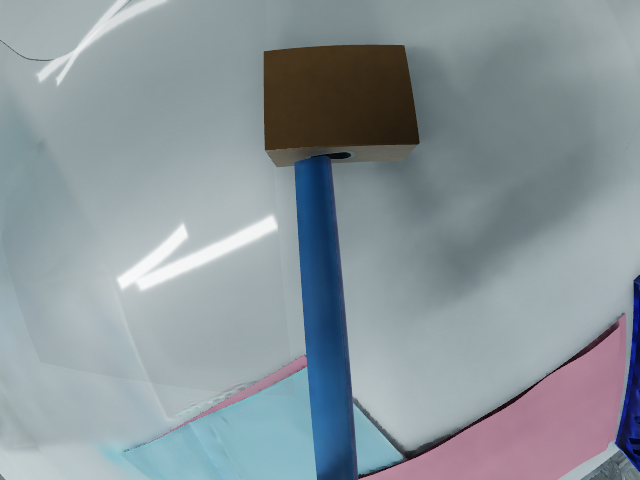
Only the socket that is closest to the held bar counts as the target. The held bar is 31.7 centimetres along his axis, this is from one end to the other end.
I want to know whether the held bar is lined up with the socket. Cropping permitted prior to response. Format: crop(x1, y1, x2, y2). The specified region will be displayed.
crop(250, 120, 390, 260)
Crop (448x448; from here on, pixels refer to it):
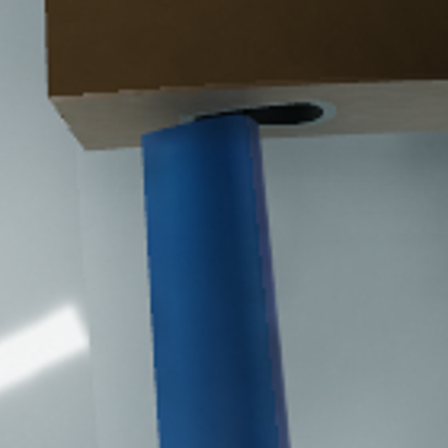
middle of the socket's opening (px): (258, 116)
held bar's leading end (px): (201, 134)
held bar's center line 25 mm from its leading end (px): (217, 348)
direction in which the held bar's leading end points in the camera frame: [-0.08, -0.96, 0.27]
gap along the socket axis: 3.1 mm
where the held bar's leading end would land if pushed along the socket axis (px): (199, 107)
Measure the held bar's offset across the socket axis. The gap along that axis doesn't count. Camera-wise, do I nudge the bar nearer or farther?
farther
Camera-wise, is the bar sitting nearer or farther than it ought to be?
nearer
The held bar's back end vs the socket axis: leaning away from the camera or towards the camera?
towards
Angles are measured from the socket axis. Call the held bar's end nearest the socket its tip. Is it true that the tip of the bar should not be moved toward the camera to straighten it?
No
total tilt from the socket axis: 15 degrees
